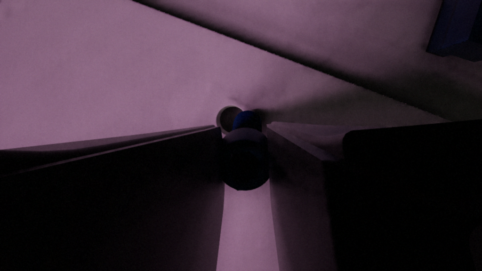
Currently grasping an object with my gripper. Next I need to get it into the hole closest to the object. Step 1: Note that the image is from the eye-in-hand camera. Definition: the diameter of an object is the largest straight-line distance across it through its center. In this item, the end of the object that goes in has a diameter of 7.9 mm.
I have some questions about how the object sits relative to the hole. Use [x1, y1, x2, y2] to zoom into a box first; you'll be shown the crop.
[210, 80, 310, 180]
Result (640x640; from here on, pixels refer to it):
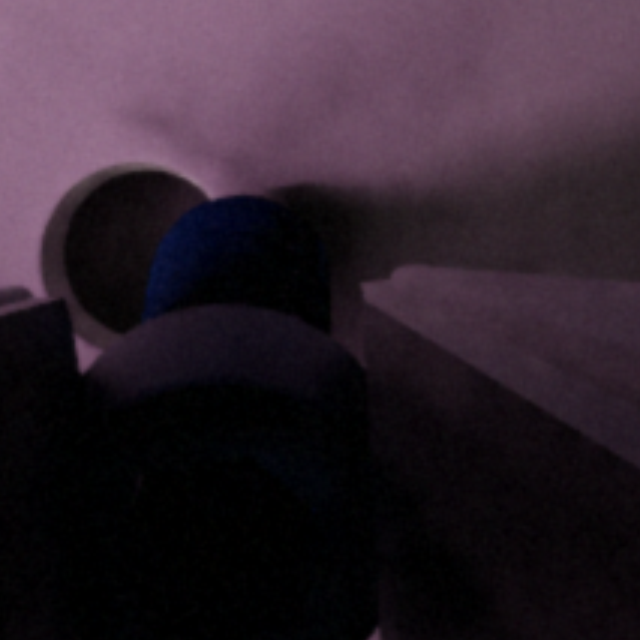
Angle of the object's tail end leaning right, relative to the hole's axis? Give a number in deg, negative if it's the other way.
-2
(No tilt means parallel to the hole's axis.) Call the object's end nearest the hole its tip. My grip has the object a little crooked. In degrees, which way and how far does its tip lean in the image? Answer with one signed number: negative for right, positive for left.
-2°
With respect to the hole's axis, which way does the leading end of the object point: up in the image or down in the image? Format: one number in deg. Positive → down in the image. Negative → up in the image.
-18
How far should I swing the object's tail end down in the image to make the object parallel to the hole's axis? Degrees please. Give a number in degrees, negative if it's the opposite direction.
-18
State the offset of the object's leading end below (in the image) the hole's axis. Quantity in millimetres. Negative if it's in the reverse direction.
+1
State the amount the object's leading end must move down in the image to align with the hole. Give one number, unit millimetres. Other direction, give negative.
-1
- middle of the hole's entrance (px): (137, 259)
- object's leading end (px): (240, 275)
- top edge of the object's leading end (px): (240, 189)
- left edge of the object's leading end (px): (150, 274)
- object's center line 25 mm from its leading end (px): (223, 515)
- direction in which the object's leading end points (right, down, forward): [0.04, -0.36, 0.93]
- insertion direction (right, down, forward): [0.01, -0.06, 1.00]
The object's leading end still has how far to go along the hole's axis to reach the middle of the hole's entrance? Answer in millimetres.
Can't tell exactly when looking along the axis: roughly 0 to 11 mm. A look from the side would settle it.
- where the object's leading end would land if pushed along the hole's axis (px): (240, 273)
